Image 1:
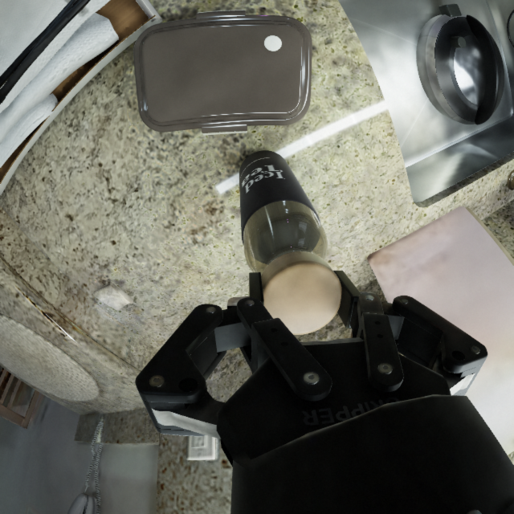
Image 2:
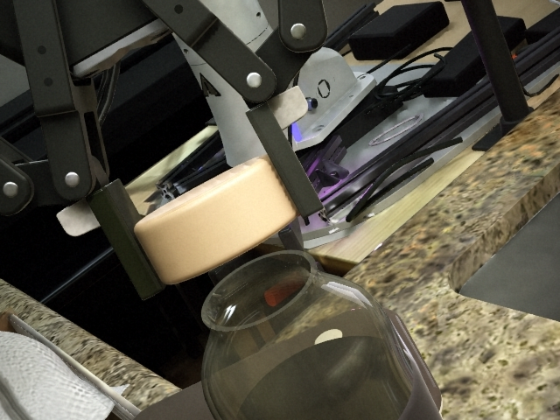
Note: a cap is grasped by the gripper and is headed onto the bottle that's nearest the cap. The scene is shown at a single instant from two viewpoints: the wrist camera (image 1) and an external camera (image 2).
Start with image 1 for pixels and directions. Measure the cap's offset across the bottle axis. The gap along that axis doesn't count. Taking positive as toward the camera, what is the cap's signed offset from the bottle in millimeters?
+2.6 mm

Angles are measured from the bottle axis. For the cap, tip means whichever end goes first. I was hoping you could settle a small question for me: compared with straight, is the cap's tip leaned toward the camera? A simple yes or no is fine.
No
